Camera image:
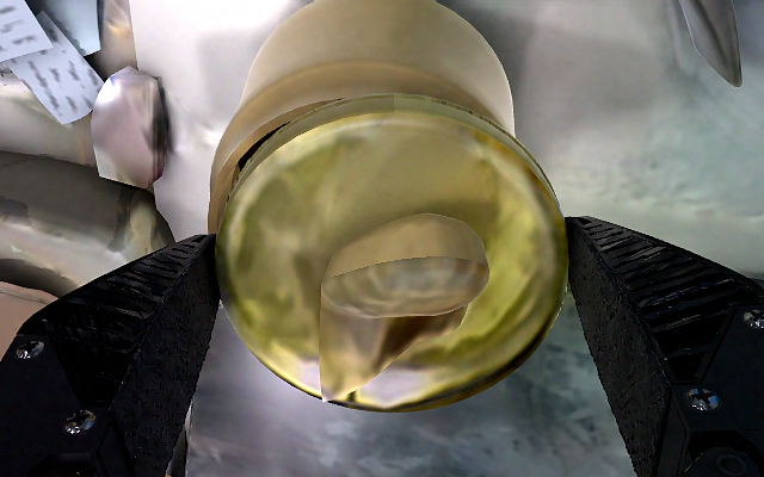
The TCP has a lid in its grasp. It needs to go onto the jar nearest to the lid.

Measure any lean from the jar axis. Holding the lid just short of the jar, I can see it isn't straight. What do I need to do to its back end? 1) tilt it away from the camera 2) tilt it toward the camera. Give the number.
1
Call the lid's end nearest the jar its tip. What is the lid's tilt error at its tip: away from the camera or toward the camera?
The tip is off by 5° away from the camera.
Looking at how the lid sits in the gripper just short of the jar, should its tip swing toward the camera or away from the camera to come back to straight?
Its tip should swing 5° toward the camera.
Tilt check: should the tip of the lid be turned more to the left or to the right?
right
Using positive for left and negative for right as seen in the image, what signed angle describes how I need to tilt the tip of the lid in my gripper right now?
-2°
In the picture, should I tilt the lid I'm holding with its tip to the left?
No
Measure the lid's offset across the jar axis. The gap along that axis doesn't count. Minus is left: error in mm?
7.4 mm
